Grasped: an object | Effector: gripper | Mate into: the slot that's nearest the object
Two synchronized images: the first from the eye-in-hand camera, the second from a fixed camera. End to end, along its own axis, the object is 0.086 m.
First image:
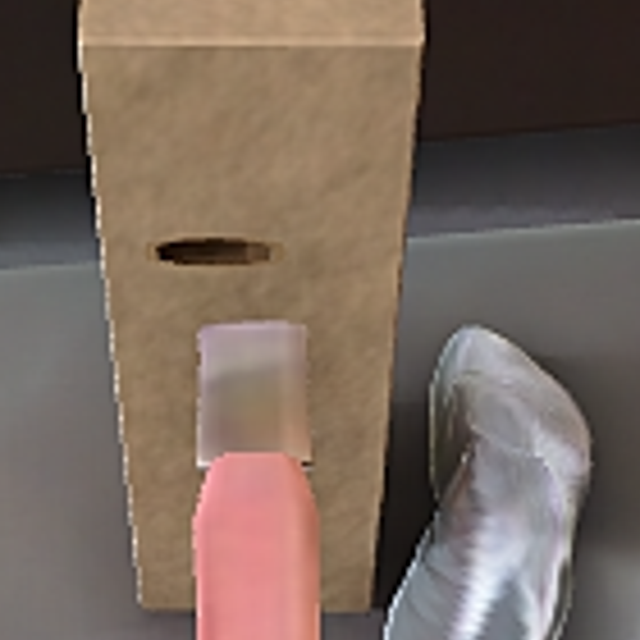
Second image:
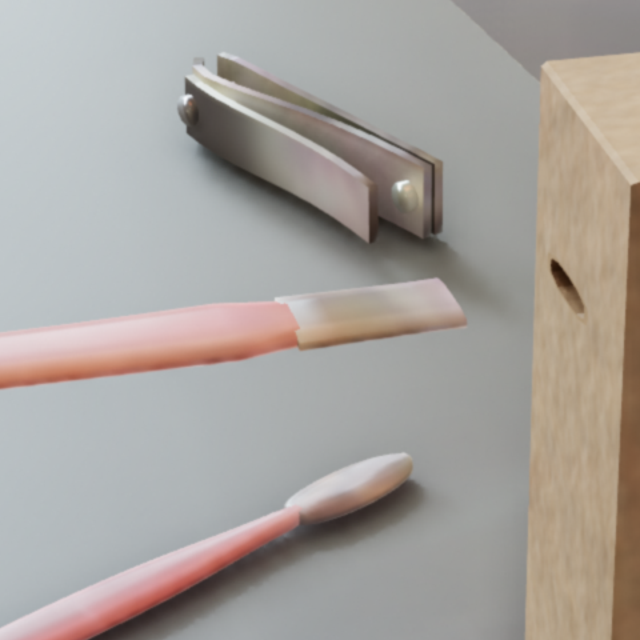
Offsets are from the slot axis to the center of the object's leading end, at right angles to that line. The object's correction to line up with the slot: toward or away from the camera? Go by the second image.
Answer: Away
